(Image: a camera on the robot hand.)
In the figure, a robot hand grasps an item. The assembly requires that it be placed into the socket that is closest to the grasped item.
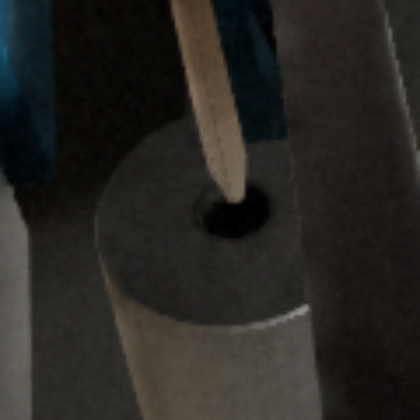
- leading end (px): [235, 197]
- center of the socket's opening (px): [234, 209]
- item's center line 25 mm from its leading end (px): [199, 36]
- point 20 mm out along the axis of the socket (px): [209, 82]
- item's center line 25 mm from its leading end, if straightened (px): [203, 30]
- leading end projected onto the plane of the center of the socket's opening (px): [240, 226]
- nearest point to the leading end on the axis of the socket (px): [228, 181]
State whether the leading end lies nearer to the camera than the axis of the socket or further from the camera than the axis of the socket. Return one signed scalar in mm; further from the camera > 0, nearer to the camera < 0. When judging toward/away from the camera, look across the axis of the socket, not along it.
-2.3
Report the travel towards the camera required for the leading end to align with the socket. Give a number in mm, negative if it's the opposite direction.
-2.3
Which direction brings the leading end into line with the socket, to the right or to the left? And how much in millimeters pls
left, 0.3 mm
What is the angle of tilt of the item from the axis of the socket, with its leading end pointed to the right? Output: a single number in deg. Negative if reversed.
1
